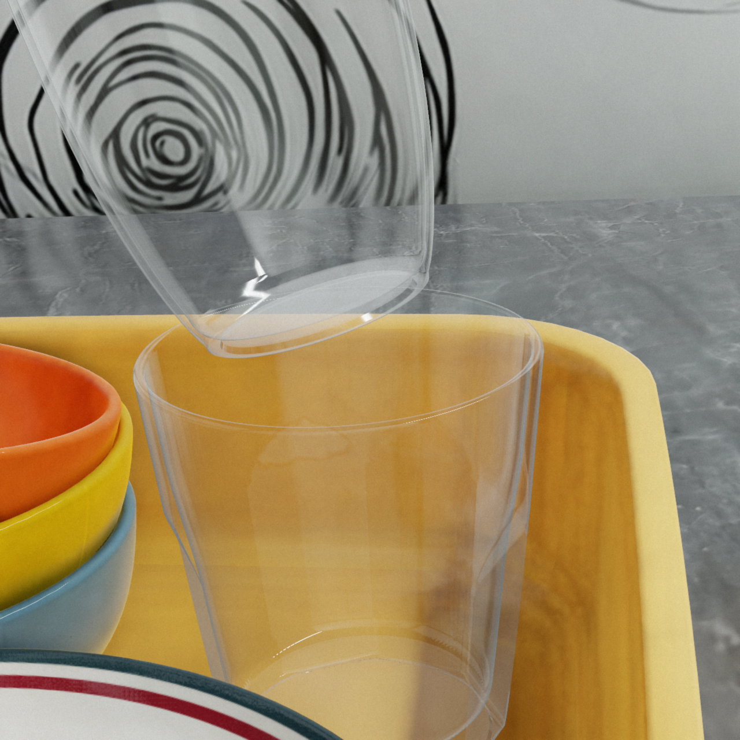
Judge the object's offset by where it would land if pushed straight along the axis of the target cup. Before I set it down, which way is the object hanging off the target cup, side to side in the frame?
Left
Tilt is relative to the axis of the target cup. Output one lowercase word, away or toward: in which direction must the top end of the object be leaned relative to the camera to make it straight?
toward
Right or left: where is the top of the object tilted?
left
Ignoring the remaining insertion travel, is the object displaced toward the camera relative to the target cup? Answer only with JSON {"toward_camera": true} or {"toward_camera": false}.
{"toward_camera": true}
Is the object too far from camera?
No
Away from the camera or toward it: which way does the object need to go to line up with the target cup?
away
